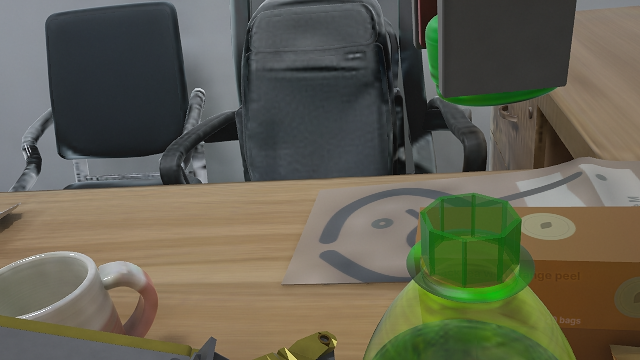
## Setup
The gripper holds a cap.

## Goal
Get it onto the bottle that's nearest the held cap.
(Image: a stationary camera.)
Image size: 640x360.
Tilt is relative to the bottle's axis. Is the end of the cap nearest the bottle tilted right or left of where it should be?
right
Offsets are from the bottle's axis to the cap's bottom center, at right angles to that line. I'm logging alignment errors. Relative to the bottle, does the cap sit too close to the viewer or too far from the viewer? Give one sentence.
It sits too far from the viewer.
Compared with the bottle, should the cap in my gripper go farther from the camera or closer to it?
It should go closer to the camera.
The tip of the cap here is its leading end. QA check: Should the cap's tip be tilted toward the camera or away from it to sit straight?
The tip should be tilted 2° toward the camera.
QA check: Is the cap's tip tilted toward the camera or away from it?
The tip is tilted 2° away from the camera.
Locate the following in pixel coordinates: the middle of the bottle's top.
(469, 215)
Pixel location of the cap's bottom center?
(499, 83)
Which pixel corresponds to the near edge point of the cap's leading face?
(500, 106)
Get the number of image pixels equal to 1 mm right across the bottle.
4.1
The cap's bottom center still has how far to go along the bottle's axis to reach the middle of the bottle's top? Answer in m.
0.0325 m
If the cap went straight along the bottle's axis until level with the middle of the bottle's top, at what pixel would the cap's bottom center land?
(495, 208)
